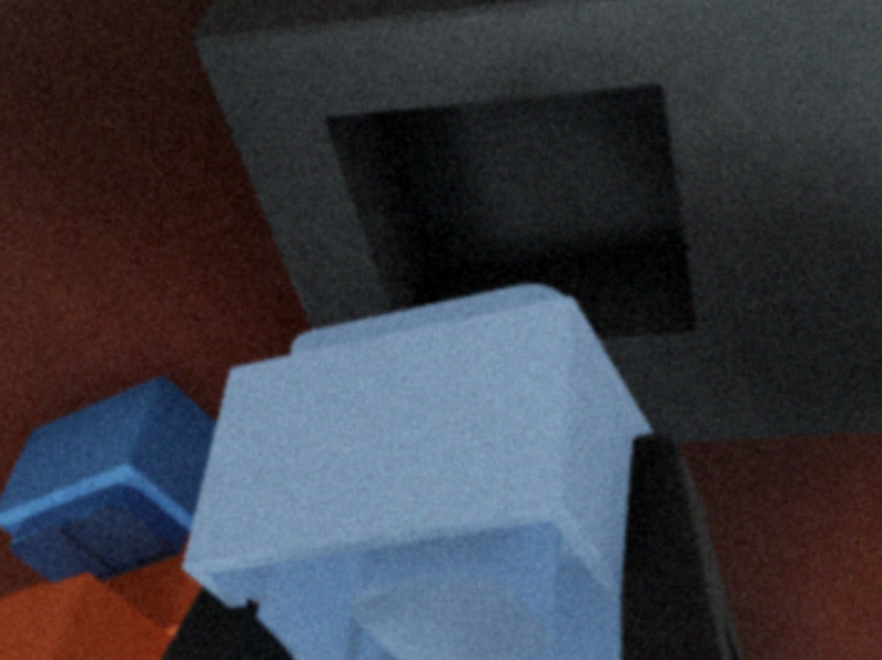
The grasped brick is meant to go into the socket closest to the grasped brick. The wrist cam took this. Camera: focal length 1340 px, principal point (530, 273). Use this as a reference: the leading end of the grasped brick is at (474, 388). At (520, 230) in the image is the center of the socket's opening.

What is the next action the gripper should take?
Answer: Swing the grasped brick's tail end 3° left and 7° closer to the camera, pivoting on its leading end. Turn it 11° clockwise, as seen from its tail end. Shift the grasped brick 2.1 mm right. Then slide it straight in.
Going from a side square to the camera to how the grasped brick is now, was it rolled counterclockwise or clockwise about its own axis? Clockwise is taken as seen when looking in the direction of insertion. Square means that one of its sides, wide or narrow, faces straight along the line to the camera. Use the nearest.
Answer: counterclockwise
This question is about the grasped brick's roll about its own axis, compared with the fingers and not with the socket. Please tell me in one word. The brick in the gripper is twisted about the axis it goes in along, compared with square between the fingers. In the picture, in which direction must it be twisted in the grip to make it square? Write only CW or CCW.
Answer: CW
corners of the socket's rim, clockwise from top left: (323, 117), (661, 83), (697, 332), (405, 351)
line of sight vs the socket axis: 41°
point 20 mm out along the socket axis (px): (500, 367)
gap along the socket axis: 23.9 mm
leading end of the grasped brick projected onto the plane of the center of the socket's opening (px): (502, 222)
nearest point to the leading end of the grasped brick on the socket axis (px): (495, 397)
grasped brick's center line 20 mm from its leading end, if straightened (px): (444, 568)
